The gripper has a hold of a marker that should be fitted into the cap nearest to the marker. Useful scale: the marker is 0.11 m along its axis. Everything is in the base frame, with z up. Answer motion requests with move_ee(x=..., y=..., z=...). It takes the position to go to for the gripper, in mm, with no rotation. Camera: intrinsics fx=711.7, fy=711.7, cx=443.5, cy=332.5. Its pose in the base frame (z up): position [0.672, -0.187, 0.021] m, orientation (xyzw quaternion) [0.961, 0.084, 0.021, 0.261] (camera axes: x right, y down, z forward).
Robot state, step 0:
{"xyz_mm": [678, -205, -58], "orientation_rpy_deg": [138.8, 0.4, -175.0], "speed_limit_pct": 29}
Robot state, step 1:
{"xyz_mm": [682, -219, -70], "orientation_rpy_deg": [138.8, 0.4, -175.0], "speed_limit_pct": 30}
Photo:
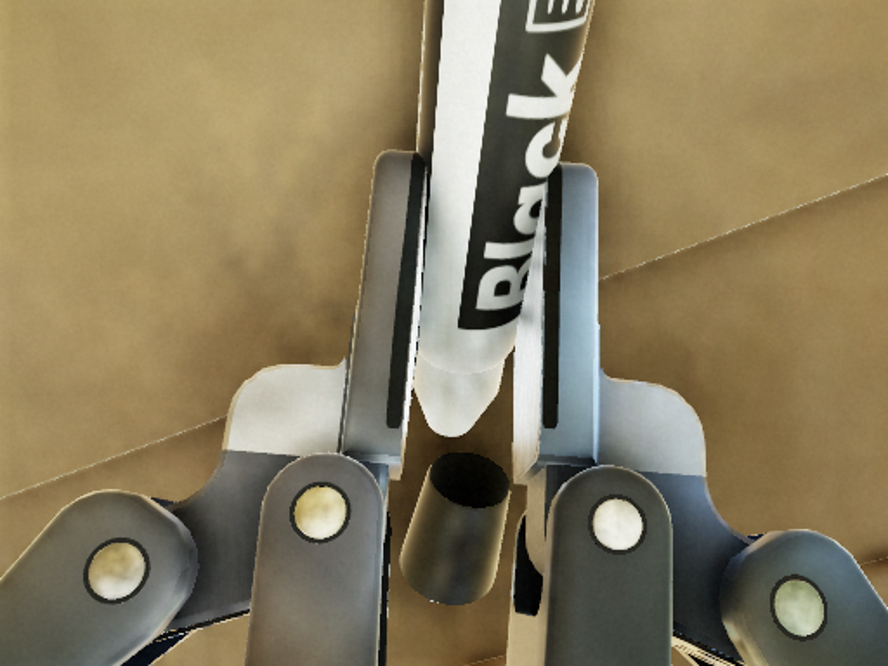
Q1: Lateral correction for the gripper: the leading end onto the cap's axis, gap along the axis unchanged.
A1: move_ee(x=688, y=-219, z=-70)

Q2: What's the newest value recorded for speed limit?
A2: 30%

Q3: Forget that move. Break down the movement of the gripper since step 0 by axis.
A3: [4, -14, -12]

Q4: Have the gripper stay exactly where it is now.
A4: move_ee(x=682, y=-219, z=-70)
